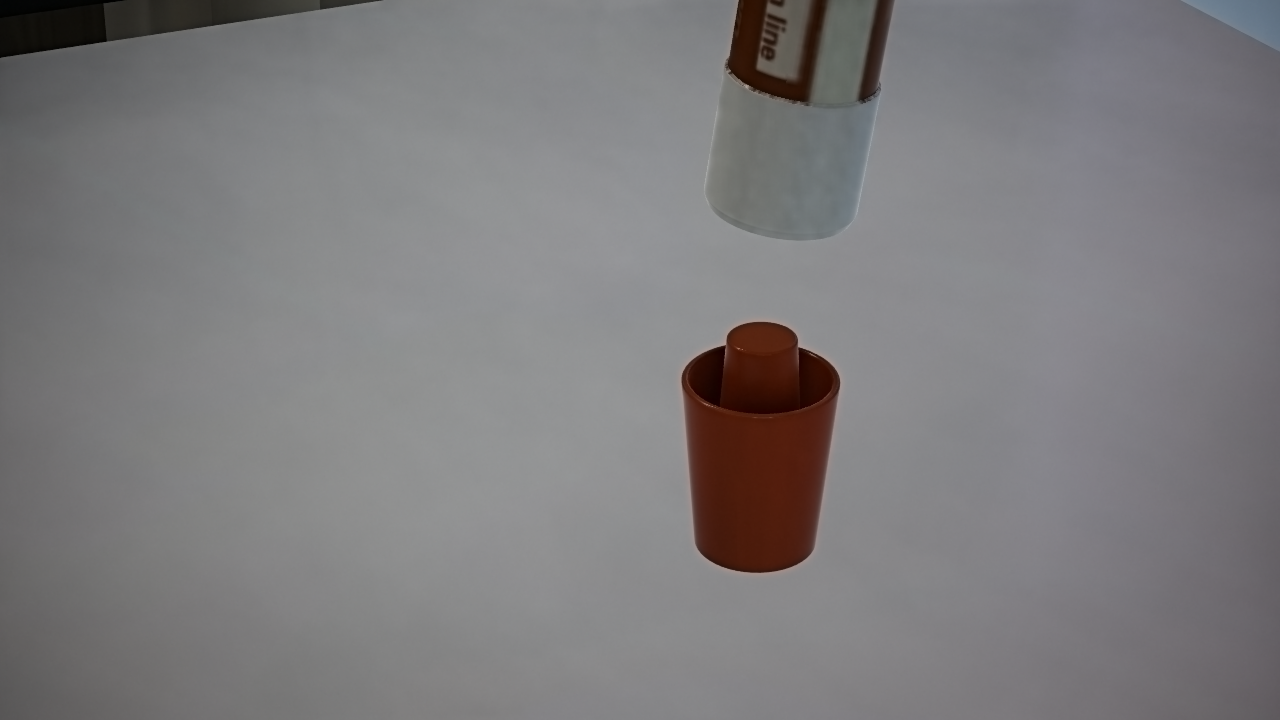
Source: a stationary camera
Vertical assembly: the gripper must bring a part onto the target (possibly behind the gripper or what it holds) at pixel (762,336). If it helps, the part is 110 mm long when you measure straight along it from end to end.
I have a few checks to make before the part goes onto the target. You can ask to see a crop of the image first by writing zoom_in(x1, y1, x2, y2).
zoom_in(400, 0, 960, 560)
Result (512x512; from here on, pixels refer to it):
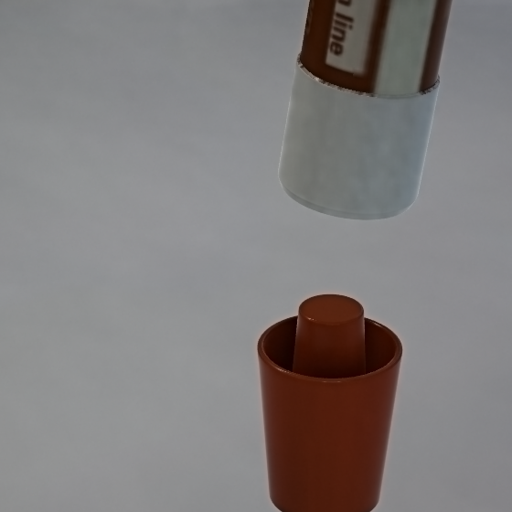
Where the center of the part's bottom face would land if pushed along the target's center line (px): [342, 311]
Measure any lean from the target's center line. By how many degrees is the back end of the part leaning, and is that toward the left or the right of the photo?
7°, toward the right.
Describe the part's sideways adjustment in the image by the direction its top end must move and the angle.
Left, 7°
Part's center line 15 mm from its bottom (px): [365, 80]
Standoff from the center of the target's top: 17.1 mm
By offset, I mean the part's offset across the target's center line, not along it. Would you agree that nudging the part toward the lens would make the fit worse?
Yes
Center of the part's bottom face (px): [346, 190]
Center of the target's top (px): [331, 307]
